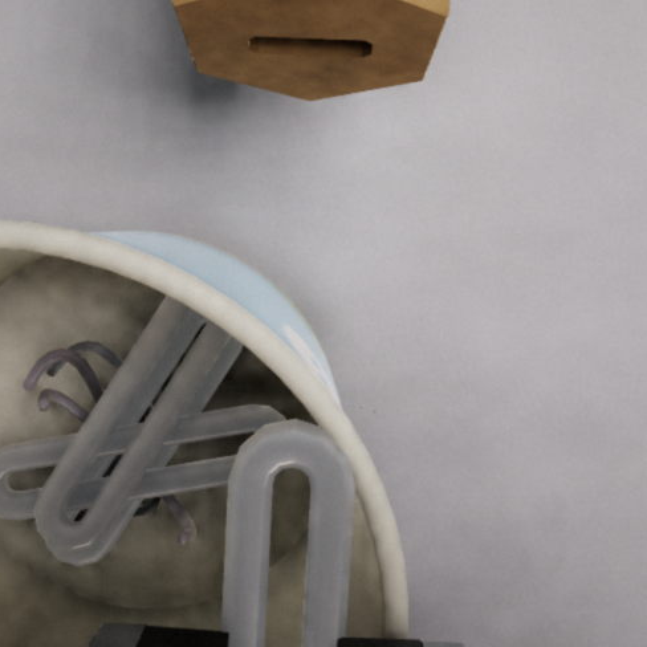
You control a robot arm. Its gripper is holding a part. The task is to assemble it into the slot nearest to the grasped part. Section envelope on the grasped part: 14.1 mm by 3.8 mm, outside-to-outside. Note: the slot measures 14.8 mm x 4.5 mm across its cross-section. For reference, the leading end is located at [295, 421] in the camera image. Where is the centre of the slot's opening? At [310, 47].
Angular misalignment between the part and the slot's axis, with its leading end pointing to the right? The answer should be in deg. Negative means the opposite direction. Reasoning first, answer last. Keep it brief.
Leading end at [295, 421]
20 mm back along its center line: [285, 592]
If it were straight, that would be at [288, 606]
The difference has a component of 3.0 px to the left
At about 8.98 px/mm, that's 3.0 / 8.98 = 0.3 mm
Its back end leans asin(0.3 / 20) = 1° that way, so its leading end points to the right
=> +1
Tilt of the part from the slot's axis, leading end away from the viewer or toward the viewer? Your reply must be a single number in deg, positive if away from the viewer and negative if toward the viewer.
-11
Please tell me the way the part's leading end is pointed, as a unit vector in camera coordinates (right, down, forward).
[0.06, -0.99, -0.10]
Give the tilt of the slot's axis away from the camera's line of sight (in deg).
65°
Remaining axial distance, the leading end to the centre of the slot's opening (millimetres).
44.3 mm
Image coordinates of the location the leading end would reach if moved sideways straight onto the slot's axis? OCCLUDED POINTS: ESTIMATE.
[296, 420]
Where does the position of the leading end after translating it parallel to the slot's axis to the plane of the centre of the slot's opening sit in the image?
[310, 39]
